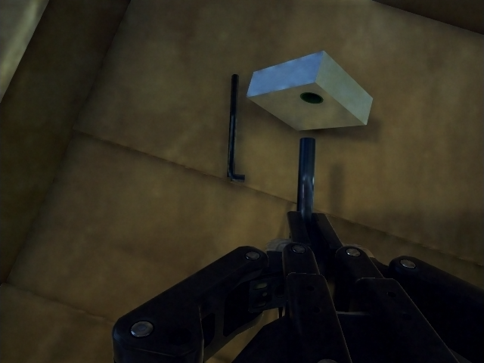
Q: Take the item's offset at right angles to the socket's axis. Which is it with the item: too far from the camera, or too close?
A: Too close to the camera, 3.4 mm.

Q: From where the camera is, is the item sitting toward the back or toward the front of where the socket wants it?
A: front

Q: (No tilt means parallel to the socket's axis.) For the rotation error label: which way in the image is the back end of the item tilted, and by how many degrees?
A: Right, 12°

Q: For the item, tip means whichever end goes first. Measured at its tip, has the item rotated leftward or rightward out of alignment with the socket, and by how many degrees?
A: Leftward, 12°

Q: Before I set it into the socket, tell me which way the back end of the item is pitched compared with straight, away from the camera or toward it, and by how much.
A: Away from the camera by 5°

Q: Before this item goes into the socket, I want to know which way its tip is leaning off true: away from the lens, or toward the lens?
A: Toward the lens

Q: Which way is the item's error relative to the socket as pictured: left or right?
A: Right

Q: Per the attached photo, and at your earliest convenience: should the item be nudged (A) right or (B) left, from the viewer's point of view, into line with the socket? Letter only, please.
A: B
